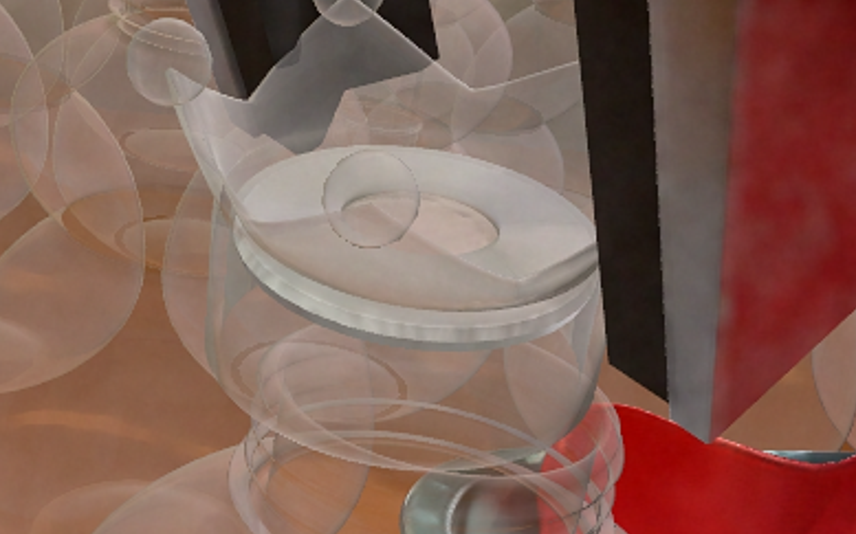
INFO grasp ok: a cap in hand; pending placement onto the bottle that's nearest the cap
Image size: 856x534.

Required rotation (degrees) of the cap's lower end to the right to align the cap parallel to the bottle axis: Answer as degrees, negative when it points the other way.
-2
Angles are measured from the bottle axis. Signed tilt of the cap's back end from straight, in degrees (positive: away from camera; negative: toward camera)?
-8°
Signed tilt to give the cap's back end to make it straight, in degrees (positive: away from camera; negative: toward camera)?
+8°
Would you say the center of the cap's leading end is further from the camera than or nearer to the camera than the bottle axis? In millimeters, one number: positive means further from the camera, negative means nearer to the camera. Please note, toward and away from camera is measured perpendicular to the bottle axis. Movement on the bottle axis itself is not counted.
-1.2
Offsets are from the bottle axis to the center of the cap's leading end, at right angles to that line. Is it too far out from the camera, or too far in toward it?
Too far in toward the camera, 1.2 mm.
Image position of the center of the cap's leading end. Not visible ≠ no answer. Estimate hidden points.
(401, 352)
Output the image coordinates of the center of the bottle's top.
(441, 388)
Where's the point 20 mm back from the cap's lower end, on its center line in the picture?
(427, 170)
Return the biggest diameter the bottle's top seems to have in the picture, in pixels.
369
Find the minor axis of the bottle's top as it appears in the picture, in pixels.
161
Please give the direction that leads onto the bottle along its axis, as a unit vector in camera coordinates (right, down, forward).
[-0.17, 0.89, 0.42]
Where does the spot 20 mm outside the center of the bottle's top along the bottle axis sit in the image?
(479, 202)
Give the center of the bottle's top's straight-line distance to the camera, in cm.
15.6 cm
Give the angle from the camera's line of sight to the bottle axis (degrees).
64
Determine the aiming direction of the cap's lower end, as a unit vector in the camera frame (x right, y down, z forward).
[-0.12, 0.83, 0.54]
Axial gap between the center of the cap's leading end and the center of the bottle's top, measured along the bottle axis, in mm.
3.6 mm
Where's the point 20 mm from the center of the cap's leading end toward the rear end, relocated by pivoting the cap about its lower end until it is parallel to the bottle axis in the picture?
(437, 161)
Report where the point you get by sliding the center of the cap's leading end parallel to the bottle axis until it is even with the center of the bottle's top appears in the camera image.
(395, 384)
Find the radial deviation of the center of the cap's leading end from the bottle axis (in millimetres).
4.7
